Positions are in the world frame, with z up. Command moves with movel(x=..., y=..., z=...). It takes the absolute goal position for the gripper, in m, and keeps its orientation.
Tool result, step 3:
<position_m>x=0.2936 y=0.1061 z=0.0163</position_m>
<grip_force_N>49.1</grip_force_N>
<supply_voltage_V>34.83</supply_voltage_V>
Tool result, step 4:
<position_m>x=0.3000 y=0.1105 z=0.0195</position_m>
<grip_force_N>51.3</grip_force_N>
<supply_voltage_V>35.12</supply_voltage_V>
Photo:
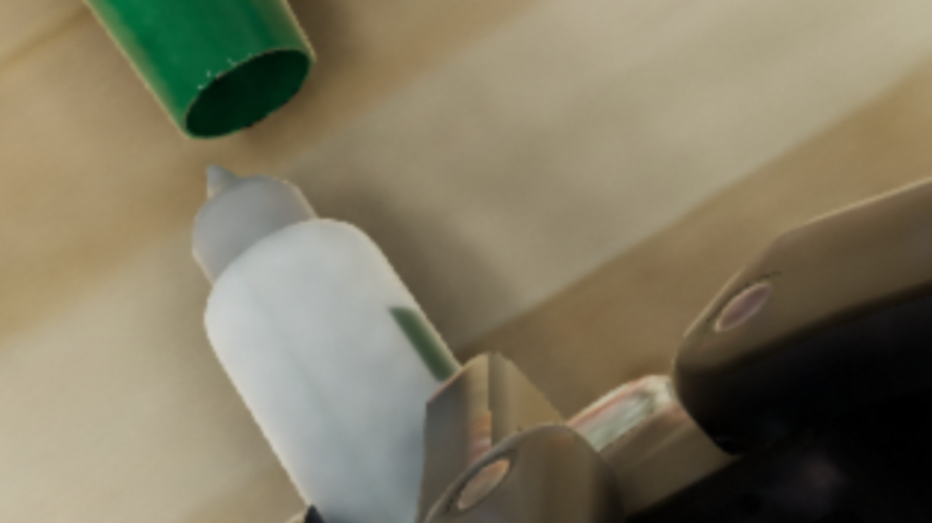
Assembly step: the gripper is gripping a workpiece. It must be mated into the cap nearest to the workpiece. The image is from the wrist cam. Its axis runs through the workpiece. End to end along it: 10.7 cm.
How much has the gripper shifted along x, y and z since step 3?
x=0.0064 y=0.0044 z=0.0032
